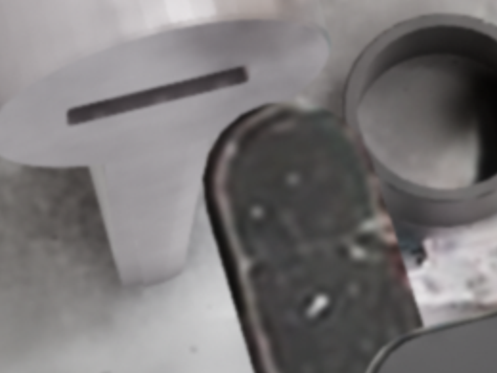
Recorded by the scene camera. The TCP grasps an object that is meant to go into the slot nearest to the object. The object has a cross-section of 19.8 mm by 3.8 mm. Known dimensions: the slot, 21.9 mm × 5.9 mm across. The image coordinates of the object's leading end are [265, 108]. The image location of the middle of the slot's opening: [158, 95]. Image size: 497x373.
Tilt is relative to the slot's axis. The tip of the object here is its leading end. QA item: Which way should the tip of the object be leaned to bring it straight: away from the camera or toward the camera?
The tip should be leaned 2° toward the camera.
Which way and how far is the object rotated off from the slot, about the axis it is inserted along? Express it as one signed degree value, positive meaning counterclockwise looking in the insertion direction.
+3°
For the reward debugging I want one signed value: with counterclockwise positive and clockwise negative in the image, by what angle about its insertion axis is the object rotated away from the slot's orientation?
3°
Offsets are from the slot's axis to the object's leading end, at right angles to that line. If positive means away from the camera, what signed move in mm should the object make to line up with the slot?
-3.5 mm
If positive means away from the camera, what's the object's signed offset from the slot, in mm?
+3.5 mm
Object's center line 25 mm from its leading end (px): [325, 306]
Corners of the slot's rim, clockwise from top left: [66, 109], [250, 64], [249, 81], [67, 126]
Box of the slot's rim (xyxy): [66, 64, 250, 126]
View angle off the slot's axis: 71°
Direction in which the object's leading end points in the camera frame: [-0.25, -0.88, 0.40]
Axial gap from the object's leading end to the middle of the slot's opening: 3.9 mm
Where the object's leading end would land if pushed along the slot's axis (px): [256, 77]
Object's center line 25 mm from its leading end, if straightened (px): [324, 308]
